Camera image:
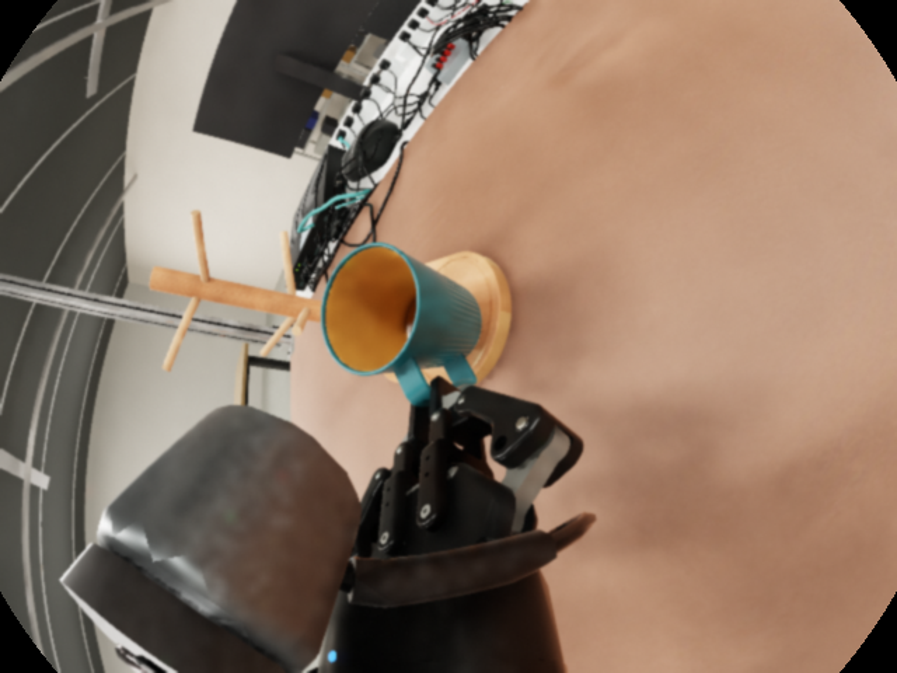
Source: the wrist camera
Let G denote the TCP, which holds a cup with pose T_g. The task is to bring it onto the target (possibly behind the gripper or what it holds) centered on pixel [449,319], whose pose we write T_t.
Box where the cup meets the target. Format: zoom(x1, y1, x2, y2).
zoom(220, 210, 600, 590)
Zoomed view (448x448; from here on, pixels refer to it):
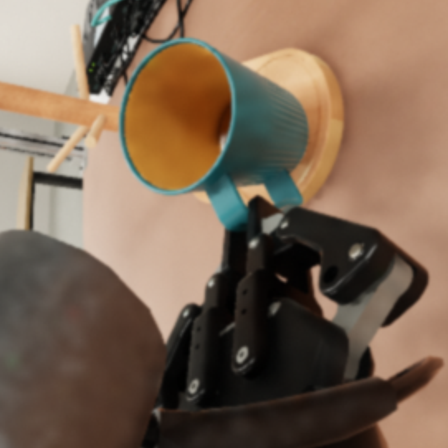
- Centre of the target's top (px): (270, 128)
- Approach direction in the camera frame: [0.79, 0.16, 0.60]
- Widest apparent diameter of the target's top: 152 px
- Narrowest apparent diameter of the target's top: 91 px
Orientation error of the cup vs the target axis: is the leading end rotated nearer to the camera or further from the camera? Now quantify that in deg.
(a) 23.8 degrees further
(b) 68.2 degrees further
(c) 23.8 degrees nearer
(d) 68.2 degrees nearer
a
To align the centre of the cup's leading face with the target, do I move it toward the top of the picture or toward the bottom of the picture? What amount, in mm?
Up, 5 mm
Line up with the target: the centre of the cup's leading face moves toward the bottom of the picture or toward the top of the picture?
Up
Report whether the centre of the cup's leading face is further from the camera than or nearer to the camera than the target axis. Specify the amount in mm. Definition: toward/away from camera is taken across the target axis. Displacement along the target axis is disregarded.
Nearer, 31 mm
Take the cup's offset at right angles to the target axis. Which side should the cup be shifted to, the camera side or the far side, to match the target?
The far side, 31 mm.
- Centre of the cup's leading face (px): (265, 134)
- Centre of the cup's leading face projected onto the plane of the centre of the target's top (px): (293, 140)
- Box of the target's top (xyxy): [229, 55, 325, 204]
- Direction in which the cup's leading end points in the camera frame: [0.49, 0.07, 0.87]
